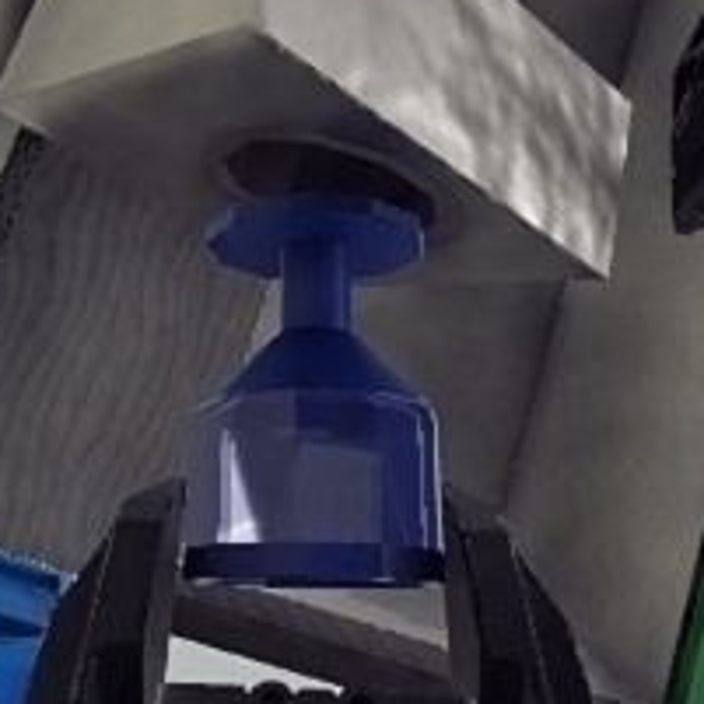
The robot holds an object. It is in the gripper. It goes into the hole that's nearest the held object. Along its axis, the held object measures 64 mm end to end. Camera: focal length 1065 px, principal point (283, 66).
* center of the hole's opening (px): (329, 191)
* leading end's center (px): (316, 231)
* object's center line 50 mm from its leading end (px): (315, 497)
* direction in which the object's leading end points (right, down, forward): [0.02, -0.88, 0.47]
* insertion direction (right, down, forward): [0.27, -0.85, 0.45]
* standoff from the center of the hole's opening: 0.0078 m
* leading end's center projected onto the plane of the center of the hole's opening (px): (325, 196)
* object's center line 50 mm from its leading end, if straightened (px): (246, 486)
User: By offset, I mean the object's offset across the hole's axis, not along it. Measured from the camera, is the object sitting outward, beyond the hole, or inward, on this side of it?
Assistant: Outward
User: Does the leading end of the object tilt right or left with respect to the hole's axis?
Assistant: left
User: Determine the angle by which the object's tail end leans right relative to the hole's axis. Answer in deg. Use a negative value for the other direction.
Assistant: +14.4
